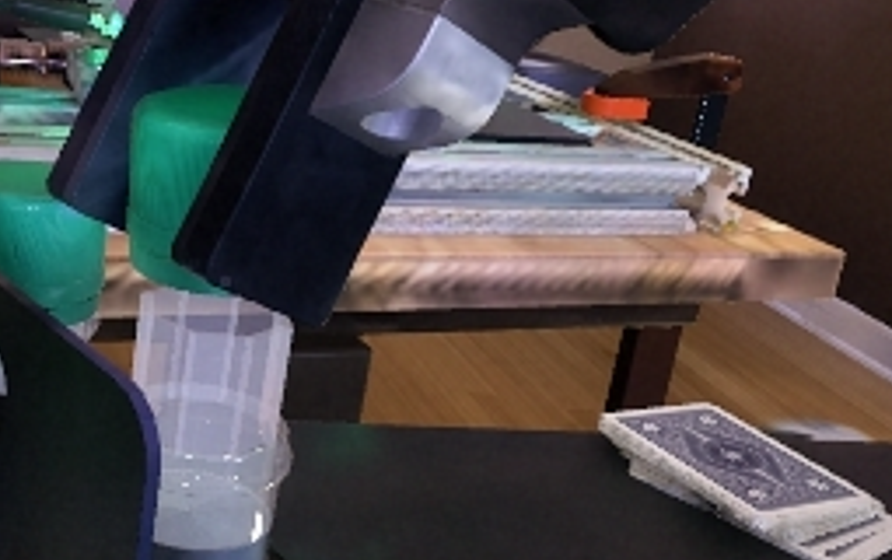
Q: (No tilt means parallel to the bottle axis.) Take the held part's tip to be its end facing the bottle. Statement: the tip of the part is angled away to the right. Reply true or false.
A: true
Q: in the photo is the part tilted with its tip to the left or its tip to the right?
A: right
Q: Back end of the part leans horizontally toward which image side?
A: Left
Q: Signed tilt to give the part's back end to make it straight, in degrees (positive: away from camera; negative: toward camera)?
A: +3°
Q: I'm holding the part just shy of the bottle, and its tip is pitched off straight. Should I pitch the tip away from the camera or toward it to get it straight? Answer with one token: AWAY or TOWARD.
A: TOWARD
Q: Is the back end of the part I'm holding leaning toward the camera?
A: Yes.
